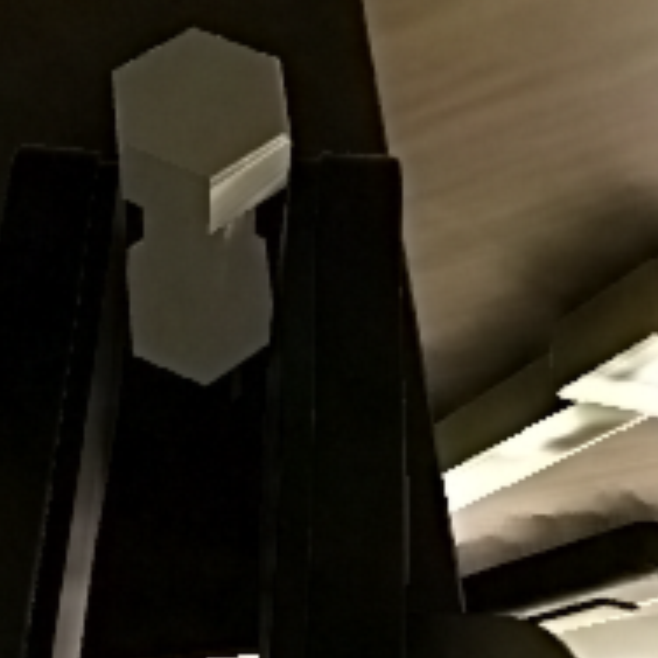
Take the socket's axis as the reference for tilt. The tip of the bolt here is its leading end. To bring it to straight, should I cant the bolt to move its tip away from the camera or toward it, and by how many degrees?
Tip away from the camera, 2°

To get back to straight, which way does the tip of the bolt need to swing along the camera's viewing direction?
Away from the camera

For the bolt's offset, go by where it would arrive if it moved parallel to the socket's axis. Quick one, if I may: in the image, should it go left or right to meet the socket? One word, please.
left

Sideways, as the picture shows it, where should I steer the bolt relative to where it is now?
Further left

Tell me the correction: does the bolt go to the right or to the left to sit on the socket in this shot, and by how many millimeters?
To the left, 3 millimeters

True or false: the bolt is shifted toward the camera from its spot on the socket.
False

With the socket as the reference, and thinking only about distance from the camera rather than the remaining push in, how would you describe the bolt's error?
Further from the camera than the target

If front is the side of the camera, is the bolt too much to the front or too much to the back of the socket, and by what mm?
Too much to the back, 3 mm.
